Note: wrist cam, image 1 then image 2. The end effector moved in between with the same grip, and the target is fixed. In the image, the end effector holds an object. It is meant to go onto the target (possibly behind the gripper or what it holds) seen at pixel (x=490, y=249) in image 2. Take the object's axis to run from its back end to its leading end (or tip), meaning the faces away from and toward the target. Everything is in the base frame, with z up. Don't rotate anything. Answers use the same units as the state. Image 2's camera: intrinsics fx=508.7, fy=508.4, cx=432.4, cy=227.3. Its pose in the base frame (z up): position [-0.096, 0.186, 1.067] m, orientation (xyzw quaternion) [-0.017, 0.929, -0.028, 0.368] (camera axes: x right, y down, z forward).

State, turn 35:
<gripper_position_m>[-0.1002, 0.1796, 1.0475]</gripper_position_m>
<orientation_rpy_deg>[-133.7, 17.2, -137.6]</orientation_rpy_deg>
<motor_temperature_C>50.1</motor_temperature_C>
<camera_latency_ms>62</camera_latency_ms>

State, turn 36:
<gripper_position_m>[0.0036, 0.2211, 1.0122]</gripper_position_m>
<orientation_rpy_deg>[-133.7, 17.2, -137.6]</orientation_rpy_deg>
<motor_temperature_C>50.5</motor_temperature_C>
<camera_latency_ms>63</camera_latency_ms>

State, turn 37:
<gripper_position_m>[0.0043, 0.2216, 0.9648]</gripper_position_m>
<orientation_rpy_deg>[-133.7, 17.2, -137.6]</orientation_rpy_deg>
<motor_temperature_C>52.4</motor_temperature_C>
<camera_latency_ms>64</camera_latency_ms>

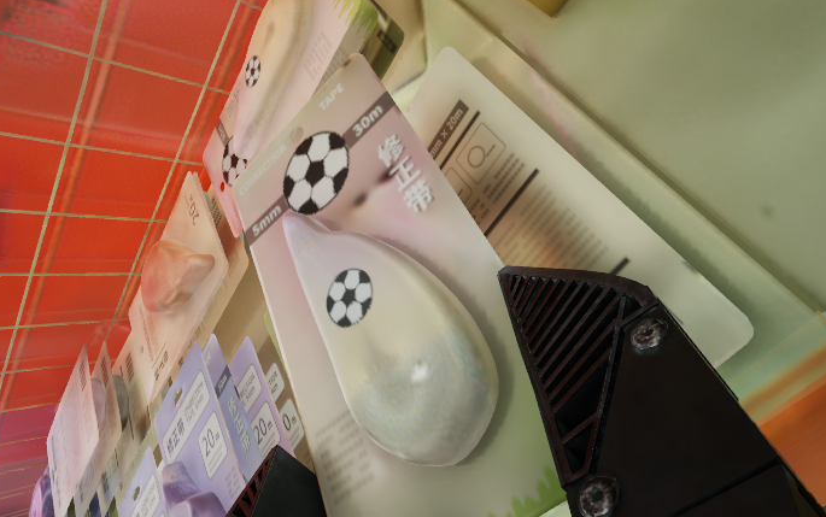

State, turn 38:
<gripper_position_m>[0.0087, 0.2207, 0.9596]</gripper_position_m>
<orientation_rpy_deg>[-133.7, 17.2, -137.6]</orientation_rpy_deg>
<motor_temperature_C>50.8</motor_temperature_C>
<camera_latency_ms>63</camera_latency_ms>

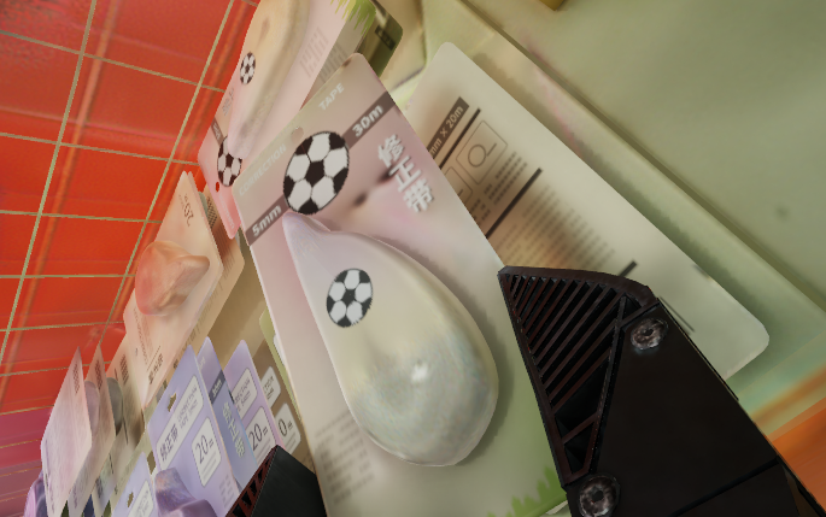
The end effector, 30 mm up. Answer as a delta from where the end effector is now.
[0.0000, 0.0000, 0.0300]
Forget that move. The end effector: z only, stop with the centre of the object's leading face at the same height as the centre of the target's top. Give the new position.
[0.0087, 0.2207, 0.9098]
